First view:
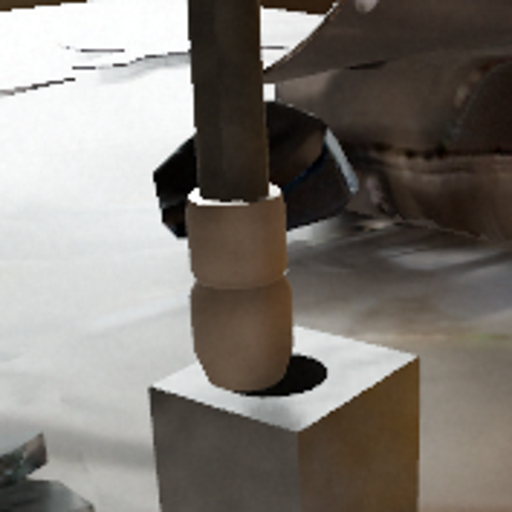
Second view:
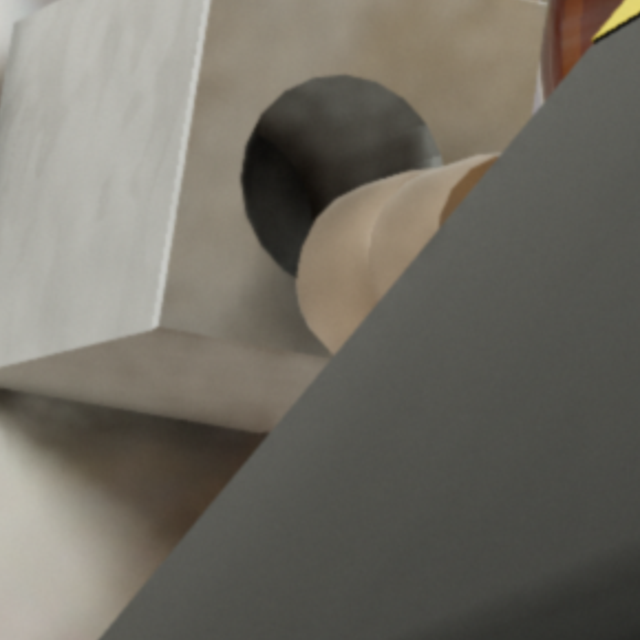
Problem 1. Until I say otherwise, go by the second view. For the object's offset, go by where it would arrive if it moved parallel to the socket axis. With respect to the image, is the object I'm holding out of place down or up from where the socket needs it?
down
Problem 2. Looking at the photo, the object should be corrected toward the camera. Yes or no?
No
